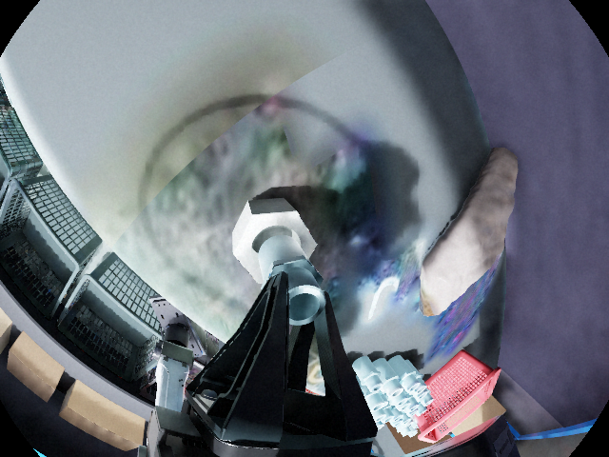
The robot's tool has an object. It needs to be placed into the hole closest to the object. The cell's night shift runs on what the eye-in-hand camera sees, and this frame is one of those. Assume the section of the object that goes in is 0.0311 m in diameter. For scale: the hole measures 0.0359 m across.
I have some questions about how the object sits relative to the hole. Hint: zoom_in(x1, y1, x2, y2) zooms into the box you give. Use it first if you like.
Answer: zoom_in(220, 180, 360, 320)
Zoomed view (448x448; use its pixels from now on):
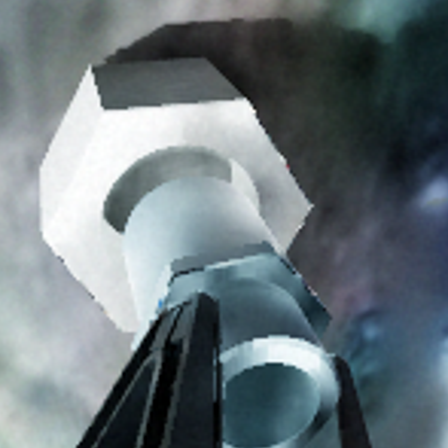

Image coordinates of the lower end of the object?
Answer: (192, 240)

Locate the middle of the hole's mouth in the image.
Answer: (181, 222)

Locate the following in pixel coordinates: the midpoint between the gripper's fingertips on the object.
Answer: (252, 343)

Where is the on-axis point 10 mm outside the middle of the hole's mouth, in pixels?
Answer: (190, 241)

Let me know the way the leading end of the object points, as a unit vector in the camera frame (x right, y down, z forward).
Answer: [-0.27, -0.33, 0.90]

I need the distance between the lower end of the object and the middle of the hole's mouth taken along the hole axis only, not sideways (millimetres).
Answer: 1 mm

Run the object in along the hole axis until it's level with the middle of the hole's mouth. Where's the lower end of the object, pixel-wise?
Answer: (191, 238)

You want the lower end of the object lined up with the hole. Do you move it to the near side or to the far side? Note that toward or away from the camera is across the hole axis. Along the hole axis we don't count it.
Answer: Near side
